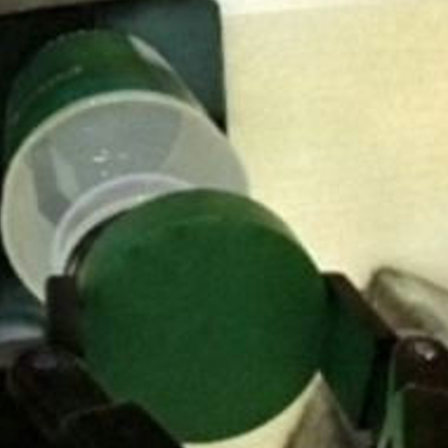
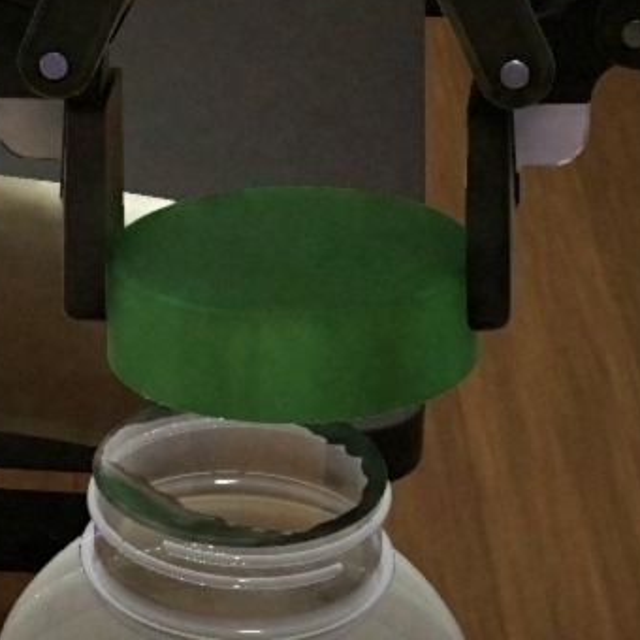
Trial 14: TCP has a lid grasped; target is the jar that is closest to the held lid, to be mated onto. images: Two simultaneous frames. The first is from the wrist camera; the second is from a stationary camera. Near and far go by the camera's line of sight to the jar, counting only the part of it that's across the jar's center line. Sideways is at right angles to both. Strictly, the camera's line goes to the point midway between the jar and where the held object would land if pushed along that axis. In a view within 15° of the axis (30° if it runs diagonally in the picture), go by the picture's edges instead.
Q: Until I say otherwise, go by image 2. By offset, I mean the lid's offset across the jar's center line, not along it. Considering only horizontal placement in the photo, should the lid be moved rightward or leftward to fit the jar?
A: It should be moved leftward.
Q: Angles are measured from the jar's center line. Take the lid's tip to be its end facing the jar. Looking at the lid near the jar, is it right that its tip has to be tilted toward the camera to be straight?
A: No
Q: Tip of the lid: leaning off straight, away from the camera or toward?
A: Toward
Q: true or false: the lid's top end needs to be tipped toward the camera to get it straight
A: true
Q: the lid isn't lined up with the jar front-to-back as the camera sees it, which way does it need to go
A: forward, toward the camera
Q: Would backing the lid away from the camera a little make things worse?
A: Yes
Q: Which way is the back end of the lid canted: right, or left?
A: It's canted left.
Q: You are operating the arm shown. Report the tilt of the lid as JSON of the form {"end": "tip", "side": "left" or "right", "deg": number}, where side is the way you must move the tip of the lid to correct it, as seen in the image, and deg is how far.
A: {"end": "tip", "side": "left", "deg": 3}
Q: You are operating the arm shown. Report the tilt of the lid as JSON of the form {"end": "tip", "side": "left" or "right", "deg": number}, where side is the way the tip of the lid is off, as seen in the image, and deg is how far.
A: {"end": "tip", "side": "right", "deg": 3}
